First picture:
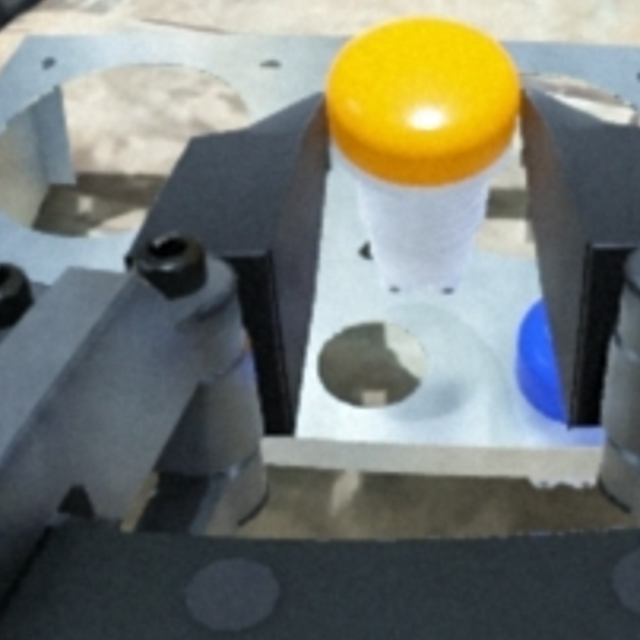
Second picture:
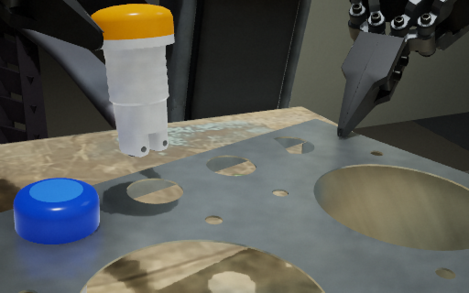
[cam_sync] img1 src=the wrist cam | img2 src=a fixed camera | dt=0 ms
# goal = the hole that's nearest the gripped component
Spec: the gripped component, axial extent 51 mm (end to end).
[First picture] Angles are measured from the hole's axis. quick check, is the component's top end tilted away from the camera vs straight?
no

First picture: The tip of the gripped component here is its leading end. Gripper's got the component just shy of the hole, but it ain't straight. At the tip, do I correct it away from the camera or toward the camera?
Toward

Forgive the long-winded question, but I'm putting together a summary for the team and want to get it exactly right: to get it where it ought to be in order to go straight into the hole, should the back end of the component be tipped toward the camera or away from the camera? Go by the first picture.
Away

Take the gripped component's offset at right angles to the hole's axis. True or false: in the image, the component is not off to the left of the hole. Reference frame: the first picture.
True

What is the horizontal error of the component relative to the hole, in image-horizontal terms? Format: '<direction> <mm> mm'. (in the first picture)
right 10.1 mm

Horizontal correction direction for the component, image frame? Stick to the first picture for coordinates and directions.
left

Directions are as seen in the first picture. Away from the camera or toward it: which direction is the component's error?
Away from the camera.

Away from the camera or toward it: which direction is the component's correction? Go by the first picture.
Toward the camera.

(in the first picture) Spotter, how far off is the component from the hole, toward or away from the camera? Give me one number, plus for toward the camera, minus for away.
-4.7 mm
